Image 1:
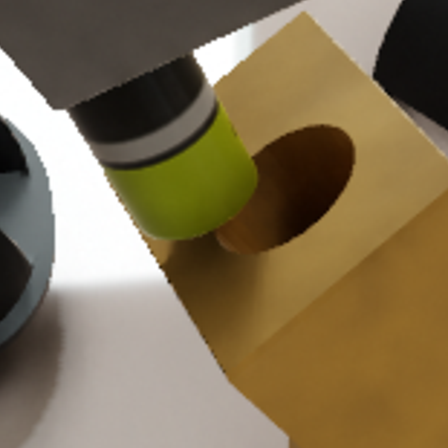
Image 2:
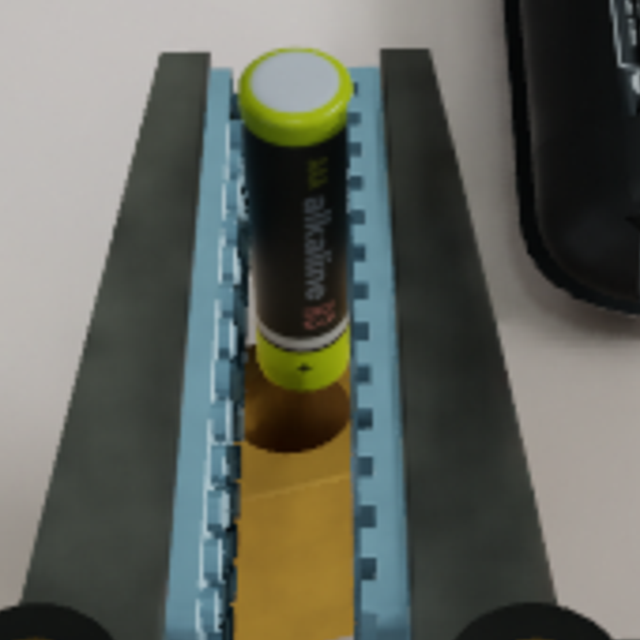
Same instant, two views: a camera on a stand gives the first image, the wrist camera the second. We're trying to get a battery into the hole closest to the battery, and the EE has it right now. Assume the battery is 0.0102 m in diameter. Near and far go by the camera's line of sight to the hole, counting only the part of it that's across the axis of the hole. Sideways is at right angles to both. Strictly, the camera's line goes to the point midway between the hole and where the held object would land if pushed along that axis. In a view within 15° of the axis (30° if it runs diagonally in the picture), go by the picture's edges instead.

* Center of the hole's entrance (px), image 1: (283, 187)
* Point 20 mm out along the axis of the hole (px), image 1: (121, 11)
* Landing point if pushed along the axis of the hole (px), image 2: (303, 368)
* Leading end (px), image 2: (303, 361)
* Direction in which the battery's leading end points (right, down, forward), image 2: [0.06, 0.61, 0.79]
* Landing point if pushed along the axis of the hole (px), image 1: (213, 218)
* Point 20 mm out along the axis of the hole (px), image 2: (281, 270)
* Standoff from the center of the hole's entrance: 1.0 mm

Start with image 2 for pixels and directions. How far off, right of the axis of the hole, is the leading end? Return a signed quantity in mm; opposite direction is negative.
1.7
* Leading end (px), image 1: (205, 210)
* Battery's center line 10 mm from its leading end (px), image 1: (149, 114)

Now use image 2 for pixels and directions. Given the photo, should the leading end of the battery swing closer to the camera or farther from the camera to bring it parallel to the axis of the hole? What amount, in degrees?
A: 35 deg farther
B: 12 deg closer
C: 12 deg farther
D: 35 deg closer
B

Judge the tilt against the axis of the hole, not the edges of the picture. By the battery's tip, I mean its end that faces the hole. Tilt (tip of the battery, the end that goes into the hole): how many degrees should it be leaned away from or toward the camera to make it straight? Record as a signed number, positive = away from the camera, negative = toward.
-12°
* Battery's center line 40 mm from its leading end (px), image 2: (296, 114)

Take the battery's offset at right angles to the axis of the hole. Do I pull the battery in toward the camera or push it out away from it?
Pull it in toward the camera, 6.5 mm.

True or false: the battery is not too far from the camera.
False
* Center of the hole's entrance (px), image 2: (290, 409)
